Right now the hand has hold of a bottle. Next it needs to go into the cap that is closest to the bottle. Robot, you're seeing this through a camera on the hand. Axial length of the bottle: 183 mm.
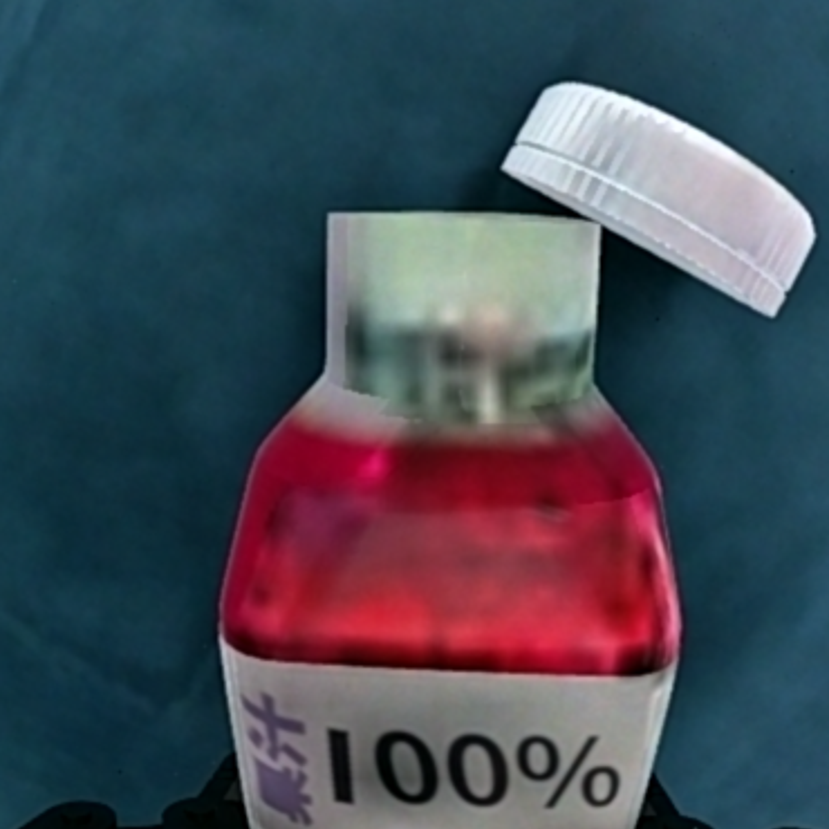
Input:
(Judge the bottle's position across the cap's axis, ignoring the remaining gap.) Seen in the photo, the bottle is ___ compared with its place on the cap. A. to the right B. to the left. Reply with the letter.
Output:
B

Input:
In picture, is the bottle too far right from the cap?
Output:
No

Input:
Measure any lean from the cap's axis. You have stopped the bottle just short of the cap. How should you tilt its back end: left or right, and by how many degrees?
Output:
Left, 24°
